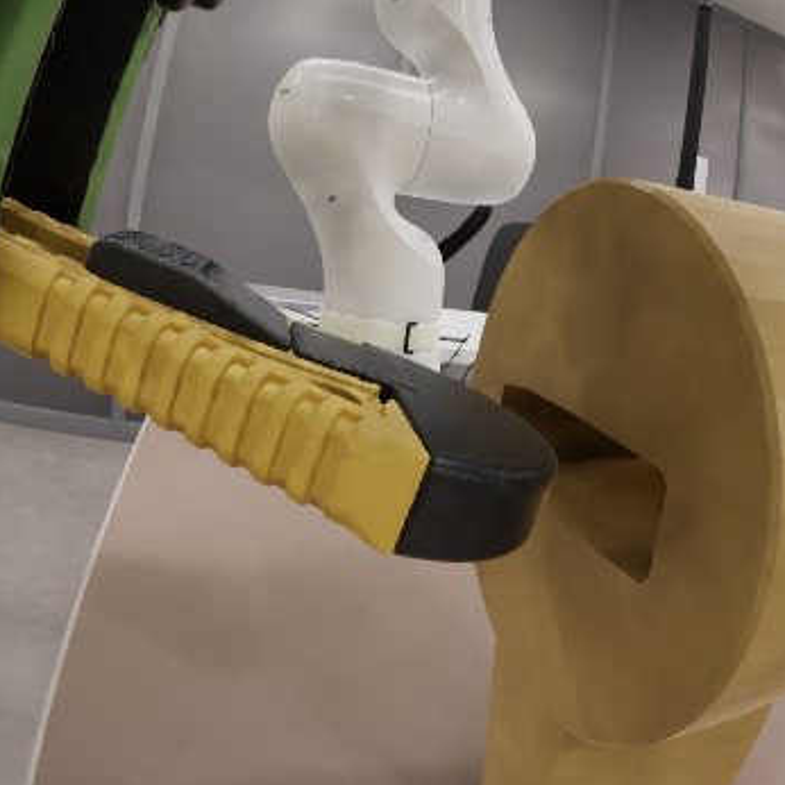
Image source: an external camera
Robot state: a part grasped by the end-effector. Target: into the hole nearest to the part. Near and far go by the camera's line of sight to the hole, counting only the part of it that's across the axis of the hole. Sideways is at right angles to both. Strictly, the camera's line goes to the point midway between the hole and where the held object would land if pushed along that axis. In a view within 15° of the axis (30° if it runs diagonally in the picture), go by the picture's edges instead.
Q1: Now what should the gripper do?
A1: Swing the part's back end 13 deg down in the image and 5 deg away from the camera, pivoting on its leading end. Twist it 4 deg counterclockwise, as seen from its back end. Move the part 4 mm away from the camera. Then slide it straight in.
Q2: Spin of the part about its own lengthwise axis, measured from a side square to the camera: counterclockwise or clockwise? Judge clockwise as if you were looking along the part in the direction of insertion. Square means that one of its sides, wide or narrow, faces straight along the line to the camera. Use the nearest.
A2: Clockwise
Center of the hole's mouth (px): (561, 465)
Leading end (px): (526, 466)
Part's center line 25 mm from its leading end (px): (317, 406)
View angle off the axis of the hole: 62 deg
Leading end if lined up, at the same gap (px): (512, 465)
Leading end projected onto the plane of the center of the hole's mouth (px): (577, 465)
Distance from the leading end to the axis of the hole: 4 mm
